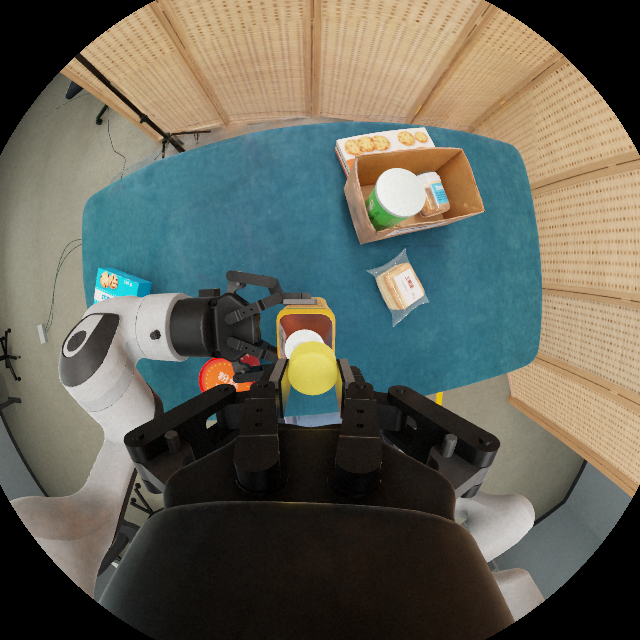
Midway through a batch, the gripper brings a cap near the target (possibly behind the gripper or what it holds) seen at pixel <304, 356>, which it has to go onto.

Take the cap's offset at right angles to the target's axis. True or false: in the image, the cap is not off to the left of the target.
True
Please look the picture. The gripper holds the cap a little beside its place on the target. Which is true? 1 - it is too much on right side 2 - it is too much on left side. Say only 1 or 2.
1
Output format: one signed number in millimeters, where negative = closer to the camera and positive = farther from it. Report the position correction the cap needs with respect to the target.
2.7
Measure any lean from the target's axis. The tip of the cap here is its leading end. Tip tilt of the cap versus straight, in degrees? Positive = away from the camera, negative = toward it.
-9°
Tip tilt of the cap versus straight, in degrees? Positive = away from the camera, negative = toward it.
-9°
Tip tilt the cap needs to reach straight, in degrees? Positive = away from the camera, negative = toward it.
+9°
